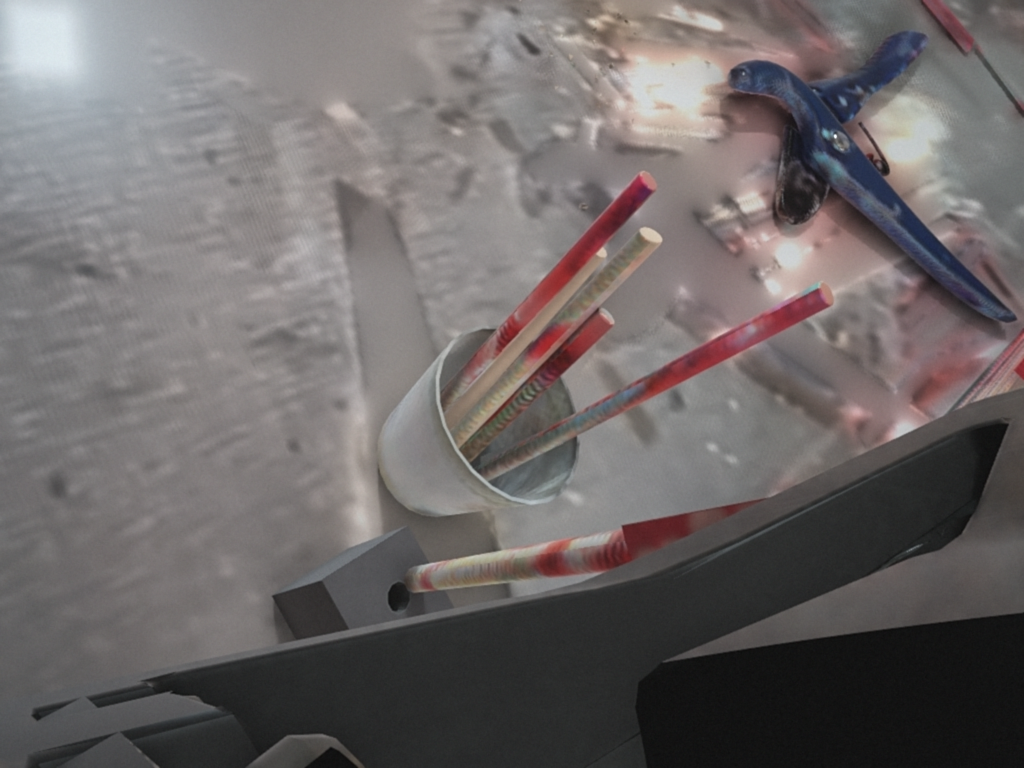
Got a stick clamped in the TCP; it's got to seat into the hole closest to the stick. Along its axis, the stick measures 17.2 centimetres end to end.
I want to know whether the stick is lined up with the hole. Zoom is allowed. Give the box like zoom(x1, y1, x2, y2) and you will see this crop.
zoom(370, 540, 490, 660)
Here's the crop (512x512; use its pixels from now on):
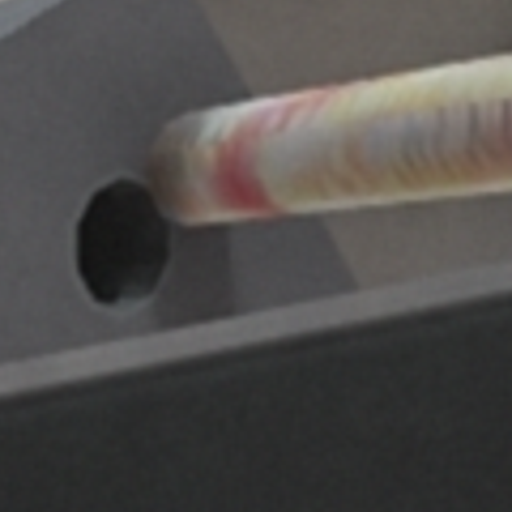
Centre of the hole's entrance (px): (122, 243)
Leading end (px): (183, 169)
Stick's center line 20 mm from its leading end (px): (331, 148)
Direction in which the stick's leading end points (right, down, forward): [-0.46, 0.26, 0.85]
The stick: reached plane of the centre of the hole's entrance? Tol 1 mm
Yes
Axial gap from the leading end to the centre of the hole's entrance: 0.7 mm
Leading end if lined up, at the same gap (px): (127, 242)
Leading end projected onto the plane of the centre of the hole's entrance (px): (178, 170)
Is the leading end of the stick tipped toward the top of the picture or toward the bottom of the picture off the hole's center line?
Up
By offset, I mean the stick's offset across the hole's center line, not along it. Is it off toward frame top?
Yes
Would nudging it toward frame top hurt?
Yes
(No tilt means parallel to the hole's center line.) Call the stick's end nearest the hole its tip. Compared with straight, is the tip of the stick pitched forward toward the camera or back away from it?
The tip is pitched back away from the camera.
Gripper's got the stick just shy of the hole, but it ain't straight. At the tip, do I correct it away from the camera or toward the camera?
Toward
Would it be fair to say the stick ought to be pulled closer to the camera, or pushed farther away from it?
pulled
